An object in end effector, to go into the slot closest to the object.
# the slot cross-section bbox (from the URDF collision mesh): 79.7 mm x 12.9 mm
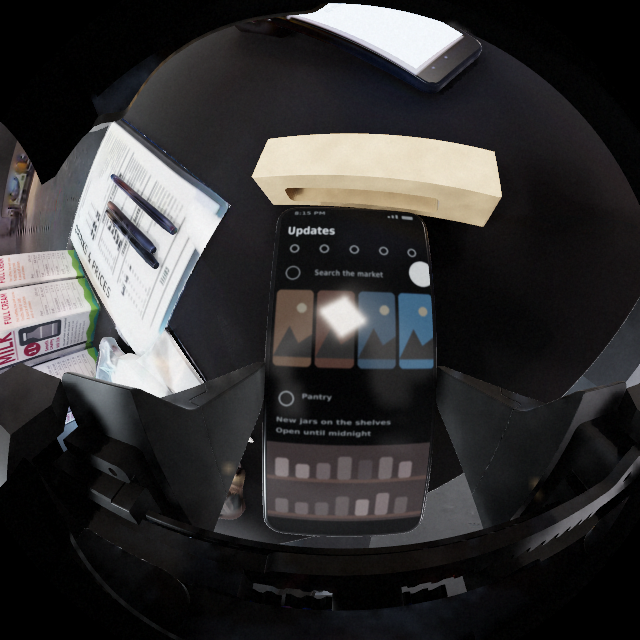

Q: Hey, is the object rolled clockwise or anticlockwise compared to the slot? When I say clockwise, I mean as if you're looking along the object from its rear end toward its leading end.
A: clockwise

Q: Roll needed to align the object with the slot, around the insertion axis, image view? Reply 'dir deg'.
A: ccw 12
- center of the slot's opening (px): (359, 196)
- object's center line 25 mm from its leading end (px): (353, 254)

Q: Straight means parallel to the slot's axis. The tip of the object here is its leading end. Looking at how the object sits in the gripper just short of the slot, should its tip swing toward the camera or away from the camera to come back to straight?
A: Its tip should swing 4° toward the camera.
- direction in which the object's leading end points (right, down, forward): [0.04, -0.98, 0.19]

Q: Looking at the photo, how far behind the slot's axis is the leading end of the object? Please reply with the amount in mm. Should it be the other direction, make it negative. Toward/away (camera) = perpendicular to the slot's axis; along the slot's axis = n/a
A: 5

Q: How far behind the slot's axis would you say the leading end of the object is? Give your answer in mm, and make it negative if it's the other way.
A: 5
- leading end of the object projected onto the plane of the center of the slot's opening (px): (354, 201)
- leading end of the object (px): (352, 210)
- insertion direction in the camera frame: [0.21, -0.97, 0.11]

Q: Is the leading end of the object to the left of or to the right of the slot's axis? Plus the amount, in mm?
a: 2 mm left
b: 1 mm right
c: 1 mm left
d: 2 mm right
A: a

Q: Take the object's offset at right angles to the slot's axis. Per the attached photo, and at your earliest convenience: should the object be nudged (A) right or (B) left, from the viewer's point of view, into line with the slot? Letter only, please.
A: A
